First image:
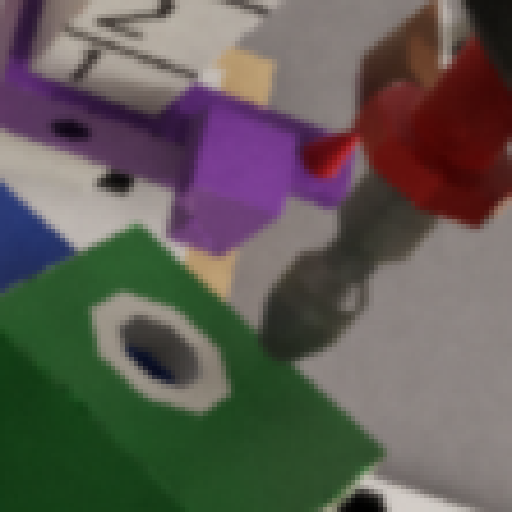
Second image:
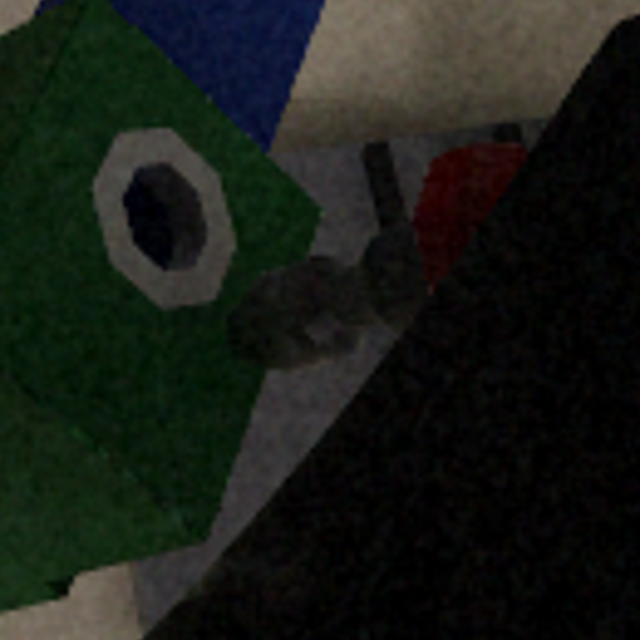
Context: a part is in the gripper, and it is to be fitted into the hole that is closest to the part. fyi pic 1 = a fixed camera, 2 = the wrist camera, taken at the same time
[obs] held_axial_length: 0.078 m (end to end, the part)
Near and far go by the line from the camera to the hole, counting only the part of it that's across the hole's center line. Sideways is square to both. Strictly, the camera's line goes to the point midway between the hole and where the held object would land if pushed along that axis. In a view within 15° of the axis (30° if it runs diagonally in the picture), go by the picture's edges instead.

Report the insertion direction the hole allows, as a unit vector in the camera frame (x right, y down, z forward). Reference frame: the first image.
[-0.43, 0.69, 0.59]

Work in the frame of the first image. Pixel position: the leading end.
x=274, y=349

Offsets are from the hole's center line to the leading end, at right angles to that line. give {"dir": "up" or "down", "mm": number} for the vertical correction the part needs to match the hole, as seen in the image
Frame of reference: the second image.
{"dir": "up", "mm": 8.2}

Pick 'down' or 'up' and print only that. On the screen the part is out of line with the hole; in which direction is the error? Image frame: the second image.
down

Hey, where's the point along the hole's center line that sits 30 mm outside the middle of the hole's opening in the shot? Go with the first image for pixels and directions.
x=404, y=42

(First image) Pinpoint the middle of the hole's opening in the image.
x=159, y=352

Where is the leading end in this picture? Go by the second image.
x=240, y=336

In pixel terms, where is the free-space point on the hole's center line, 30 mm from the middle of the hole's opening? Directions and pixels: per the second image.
x=557, y=63

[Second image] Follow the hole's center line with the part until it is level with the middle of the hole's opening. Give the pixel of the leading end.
x=206, y=347

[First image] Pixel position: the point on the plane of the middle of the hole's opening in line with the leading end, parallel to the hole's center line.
x=252, y=375

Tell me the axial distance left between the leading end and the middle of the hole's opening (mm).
3.0 mm

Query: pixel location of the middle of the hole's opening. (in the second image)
x=165, y=217

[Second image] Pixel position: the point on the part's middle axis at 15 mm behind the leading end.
x=432, y=271

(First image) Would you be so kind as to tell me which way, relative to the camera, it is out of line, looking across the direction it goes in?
Away from the camera

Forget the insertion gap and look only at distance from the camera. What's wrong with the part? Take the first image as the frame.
Too far from the camera.
